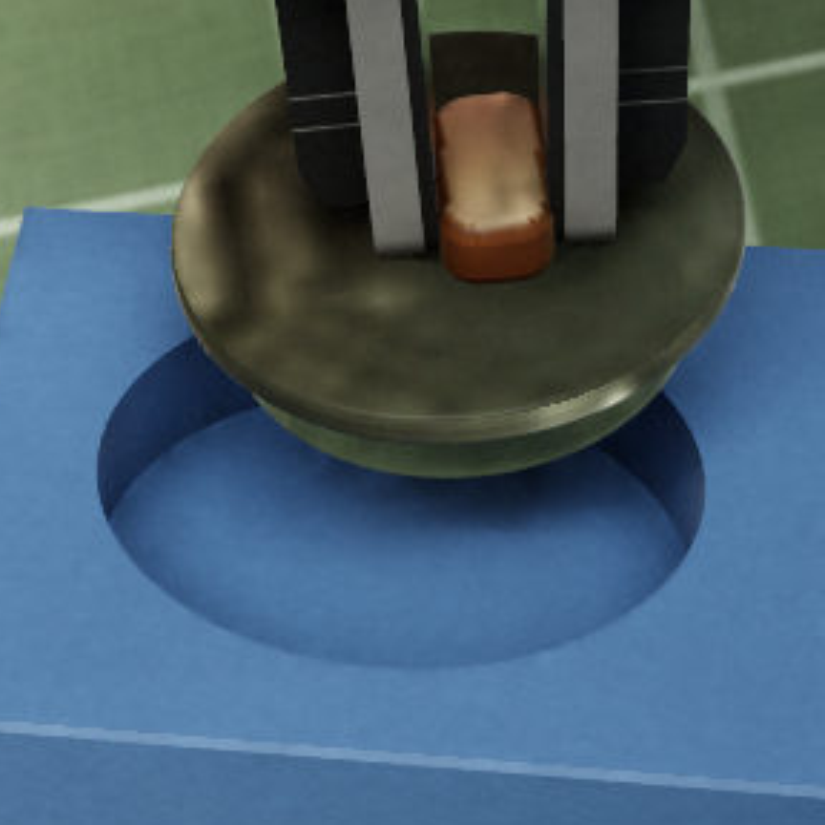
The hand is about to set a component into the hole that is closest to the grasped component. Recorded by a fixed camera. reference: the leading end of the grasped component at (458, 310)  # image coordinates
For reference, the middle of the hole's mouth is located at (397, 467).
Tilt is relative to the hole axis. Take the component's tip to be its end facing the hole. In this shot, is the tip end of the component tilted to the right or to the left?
It's tilted to the right.
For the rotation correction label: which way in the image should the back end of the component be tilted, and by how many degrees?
Right, 5.4°
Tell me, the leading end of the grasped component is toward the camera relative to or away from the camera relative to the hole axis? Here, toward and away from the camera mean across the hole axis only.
away
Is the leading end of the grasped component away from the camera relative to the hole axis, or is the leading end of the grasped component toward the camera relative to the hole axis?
away
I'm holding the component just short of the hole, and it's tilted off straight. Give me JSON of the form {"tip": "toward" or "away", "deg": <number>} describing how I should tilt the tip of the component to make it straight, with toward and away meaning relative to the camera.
{"tip": "toward", "deg": 9.6}
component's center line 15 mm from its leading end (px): (452, 208)
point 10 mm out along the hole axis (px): (402, 391)
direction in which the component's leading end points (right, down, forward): [0.17, 0.64, 0.75]
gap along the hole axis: 7 mm
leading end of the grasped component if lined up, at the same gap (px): (401, 412)
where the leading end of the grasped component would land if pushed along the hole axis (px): (454, 365)
